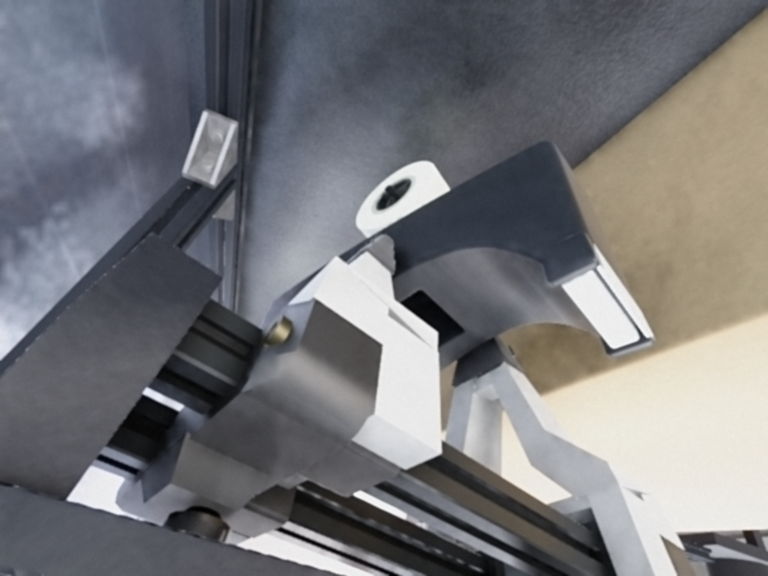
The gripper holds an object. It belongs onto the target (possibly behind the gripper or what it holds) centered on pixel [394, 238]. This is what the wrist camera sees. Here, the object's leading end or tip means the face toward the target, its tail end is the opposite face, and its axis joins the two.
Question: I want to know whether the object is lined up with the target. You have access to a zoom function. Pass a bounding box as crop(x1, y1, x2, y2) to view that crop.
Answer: crop(180, 0, 650, 470)
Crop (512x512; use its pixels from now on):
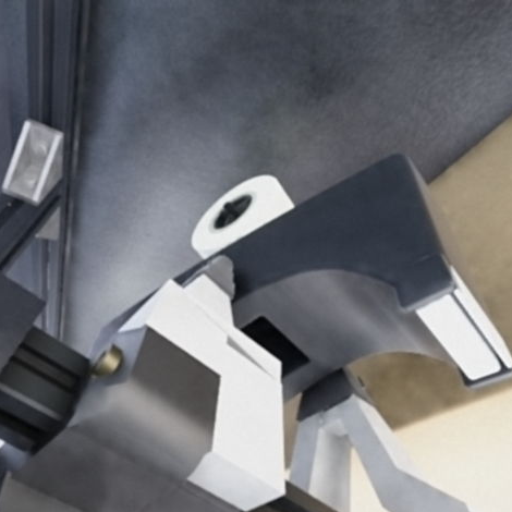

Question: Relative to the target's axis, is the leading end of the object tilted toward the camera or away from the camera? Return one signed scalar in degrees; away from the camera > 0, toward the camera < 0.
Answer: +7

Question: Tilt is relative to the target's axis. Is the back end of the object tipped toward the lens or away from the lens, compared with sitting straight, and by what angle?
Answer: Toward the lens, 7°

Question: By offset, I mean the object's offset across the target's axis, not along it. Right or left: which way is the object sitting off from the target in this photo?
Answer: right

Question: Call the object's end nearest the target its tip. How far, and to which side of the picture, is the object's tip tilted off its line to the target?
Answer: 3° to the left

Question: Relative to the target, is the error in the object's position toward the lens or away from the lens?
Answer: Toward the lens

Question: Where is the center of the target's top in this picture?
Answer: (234, 259)

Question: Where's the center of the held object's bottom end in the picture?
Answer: (246, 296)

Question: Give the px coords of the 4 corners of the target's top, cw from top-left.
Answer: (209, 251), (234, 239), (258, 268), (234, 278)

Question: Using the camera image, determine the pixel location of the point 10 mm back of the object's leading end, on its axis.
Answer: (244, 312)

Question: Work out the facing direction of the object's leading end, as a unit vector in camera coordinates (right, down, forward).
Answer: [0.14, -0.67, 0.73]

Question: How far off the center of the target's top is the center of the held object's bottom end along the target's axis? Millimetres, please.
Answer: 22.2 mm

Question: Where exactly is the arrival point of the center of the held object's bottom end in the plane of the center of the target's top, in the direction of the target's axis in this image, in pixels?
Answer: (254, 261)

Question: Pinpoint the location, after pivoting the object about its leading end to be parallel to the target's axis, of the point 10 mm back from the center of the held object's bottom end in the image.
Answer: (242, 314)
